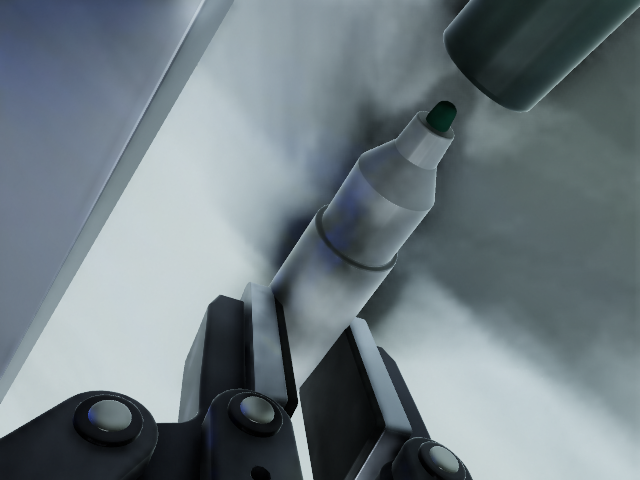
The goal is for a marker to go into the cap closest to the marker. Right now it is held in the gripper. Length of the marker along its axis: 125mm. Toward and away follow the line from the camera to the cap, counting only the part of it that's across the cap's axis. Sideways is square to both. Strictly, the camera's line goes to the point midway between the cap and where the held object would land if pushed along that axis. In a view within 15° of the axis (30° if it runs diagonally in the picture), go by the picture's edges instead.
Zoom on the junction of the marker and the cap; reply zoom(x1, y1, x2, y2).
zoom(330, 0, 610, 280)
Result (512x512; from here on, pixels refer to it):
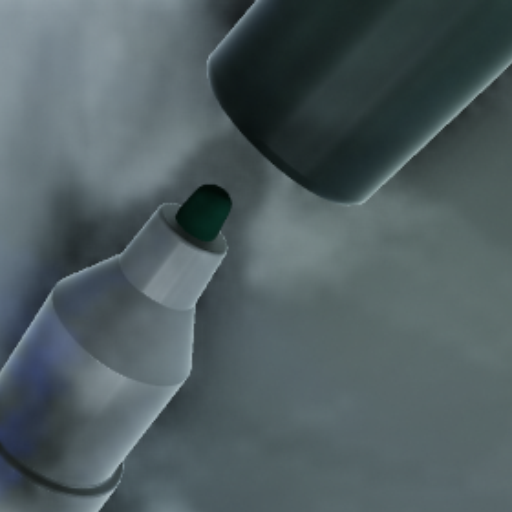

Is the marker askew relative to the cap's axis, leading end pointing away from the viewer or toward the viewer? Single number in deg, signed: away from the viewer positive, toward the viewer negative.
+1

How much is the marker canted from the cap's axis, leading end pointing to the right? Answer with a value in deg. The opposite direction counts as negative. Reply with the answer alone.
-8

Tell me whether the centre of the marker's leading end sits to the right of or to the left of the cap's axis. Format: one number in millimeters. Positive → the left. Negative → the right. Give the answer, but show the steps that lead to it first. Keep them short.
Leading end at [221, 189], cap at [285, 130]
Gap along the axis ≈ 7.0 mm
Pushed straight in, it lands at [280, 127]
Its miss has a component of 6.1 px to the left
Scale that way ≈ 12.44 px/mm
Offset = 6.1 / 12.44 = 0.5 mm
So: +0.5

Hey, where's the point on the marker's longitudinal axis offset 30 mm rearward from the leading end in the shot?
[50, 430]
